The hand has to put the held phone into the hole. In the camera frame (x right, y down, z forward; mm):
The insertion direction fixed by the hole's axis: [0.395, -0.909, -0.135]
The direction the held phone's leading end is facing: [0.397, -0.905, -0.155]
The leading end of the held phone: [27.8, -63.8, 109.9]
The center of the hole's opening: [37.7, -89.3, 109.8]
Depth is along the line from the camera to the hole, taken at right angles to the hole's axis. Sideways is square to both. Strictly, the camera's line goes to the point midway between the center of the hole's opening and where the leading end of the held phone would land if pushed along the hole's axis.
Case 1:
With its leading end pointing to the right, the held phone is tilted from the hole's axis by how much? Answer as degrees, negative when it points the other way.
+0.2
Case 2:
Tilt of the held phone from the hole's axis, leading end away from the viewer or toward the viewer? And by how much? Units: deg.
1.2 degrees toward
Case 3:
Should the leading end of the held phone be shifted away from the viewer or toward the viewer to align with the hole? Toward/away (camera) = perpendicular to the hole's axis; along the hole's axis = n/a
away
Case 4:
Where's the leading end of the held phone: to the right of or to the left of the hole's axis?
right
